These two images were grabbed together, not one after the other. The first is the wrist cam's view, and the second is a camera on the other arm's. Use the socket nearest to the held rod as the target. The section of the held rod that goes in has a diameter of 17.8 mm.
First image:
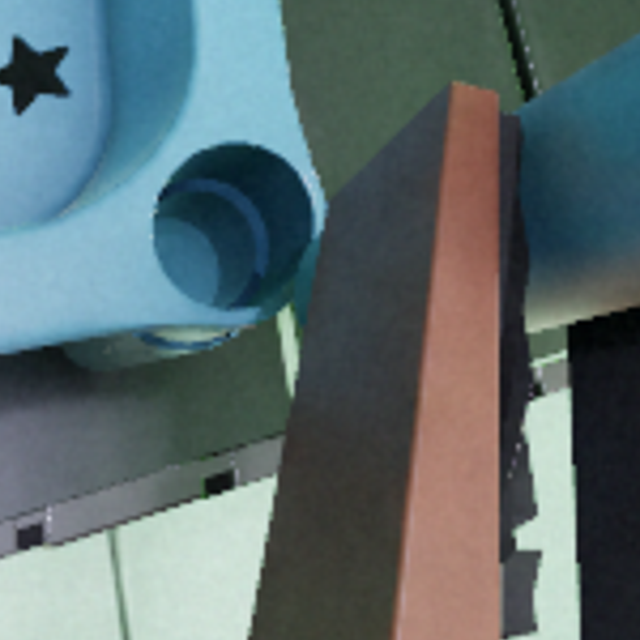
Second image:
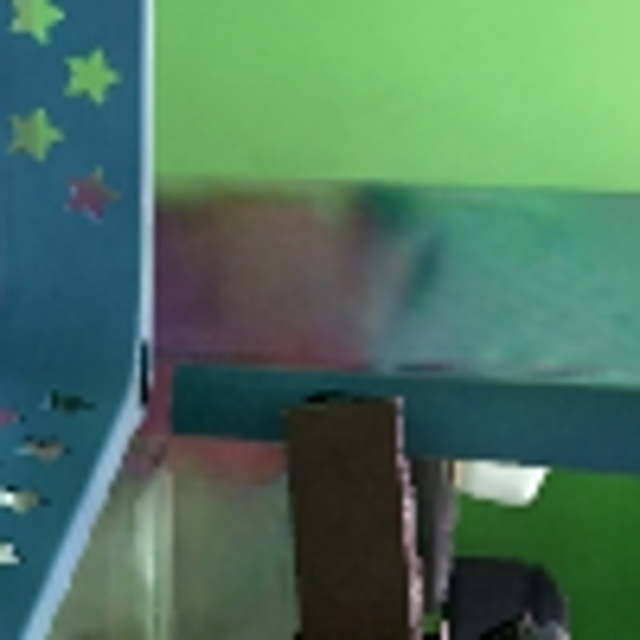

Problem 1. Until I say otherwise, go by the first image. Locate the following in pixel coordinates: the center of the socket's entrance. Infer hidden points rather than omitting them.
(236, 222)
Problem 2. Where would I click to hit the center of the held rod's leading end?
(361, 292)
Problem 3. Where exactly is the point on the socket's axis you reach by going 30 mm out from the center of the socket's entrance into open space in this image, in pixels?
(328, 156)
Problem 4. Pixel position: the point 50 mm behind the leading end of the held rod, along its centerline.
(590, 195)
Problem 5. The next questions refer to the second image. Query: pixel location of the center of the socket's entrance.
(144, 373)
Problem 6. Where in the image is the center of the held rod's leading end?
(171, 398)
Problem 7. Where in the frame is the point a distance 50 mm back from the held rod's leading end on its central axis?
(377, 413)
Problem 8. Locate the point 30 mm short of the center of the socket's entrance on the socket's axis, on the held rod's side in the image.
(270, 382)
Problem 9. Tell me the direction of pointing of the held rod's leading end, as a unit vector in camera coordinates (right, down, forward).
[-0.99, -0.07, 0.15]
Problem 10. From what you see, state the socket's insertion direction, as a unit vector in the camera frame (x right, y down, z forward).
[-0.98, -0.07, 0.16]
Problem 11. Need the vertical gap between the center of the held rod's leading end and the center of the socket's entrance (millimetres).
5 mm
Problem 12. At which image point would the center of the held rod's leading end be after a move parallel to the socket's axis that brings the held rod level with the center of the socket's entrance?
(151, 397)
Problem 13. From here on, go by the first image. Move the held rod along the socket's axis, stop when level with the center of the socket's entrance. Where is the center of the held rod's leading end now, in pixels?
(346, 299)
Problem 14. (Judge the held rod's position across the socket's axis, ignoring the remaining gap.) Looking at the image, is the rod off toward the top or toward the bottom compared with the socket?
It's off toward the bottom of the image.
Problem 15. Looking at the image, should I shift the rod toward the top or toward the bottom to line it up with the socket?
Shift it toward the top of the image.
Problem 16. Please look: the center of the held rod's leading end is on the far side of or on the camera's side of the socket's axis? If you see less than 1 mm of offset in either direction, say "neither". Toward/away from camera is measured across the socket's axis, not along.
far side
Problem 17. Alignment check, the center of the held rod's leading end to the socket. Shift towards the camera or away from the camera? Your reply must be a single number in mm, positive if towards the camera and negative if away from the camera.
8
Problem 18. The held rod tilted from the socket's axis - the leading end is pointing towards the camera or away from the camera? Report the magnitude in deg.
towards, 0.5°
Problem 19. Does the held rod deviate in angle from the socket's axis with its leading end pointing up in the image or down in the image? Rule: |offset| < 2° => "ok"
ok
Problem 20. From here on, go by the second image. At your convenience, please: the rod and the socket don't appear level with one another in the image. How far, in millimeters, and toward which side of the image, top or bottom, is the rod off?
Toward the bottom, 6 mm
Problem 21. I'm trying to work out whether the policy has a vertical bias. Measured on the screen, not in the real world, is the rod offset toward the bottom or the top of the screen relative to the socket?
Bottom
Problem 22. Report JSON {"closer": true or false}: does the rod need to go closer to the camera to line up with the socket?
{"closer": true}
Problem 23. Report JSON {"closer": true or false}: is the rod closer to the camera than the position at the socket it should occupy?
{"closer": false}
